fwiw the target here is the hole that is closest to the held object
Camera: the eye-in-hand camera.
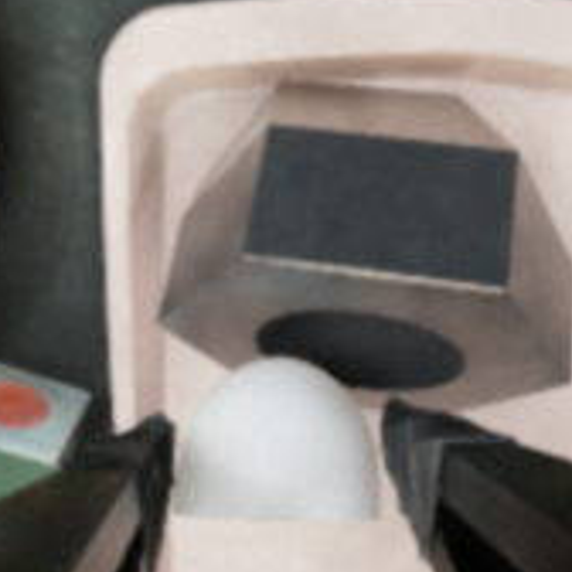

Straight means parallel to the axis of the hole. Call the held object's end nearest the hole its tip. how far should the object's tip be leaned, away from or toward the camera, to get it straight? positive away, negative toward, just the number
+10°
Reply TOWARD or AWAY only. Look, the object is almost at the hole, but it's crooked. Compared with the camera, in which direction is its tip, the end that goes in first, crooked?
TOWARD
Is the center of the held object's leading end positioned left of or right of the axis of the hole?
left
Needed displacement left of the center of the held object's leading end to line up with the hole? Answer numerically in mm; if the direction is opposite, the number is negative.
-15
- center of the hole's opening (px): (356,355)
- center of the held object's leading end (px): (280,358)
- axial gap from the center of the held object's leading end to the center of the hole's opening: 4 mm
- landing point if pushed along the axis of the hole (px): (283,338)
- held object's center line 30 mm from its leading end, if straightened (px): (252,513)
